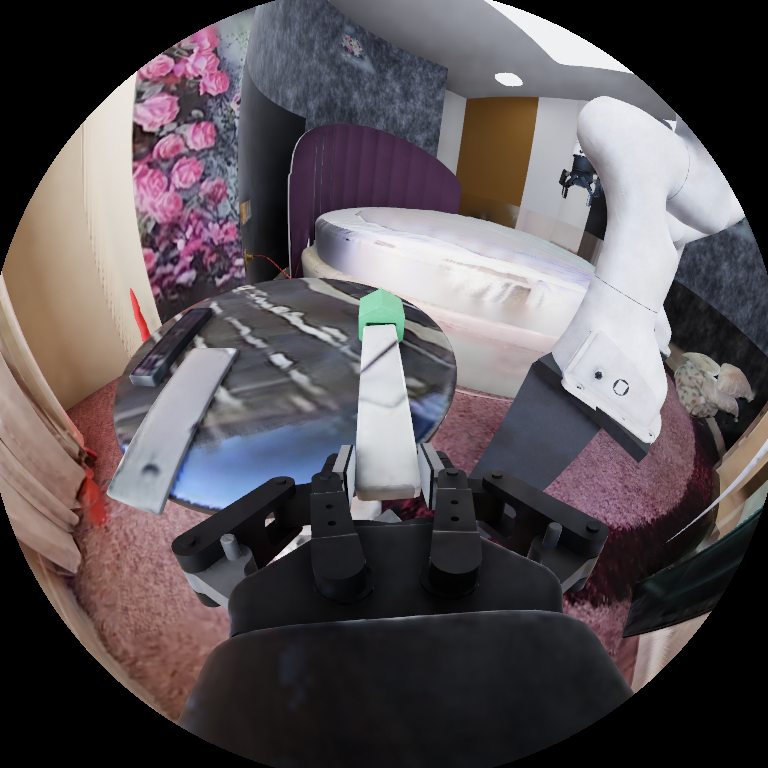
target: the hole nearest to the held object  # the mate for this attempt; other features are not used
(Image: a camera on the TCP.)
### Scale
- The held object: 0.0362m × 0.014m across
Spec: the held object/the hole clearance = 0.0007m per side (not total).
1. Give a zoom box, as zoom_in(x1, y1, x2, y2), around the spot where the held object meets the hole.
zoom_in(310, 300, 430, 420)
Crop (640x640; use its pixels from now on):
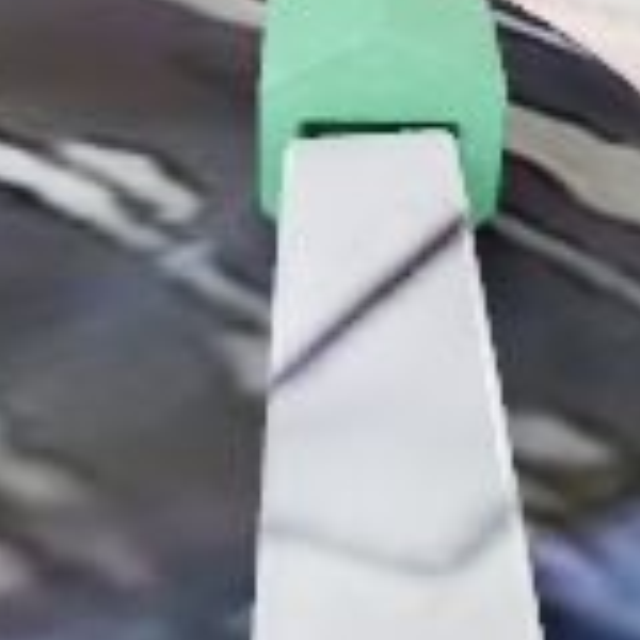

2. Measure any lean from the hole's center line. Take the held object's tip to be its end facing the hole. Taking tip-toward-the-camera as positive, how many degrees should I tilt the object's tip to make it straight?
6 degrees

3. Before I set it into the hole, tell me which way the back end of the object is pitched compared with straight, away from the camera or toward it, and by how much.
Toward the camera by 6°

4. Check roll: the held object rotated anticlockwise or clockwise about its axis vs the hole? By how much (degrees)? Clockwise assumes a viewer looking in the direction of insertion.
anticlockwise, 6°

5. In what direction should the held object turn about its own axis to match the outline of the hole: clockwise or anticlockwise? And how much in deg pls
clockwise, 6°
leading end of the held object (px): (371, 160)
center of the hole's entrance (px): (381, 151)
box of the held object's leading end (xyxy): [289, 128, 451, 191]
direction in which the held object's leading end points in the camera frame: [-0.04, -0.58, 0.82]
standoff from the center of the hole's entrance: 3.6 mm
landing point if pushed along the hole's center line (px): (370, 151)
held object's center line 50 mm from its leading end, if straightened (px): (377, 293)
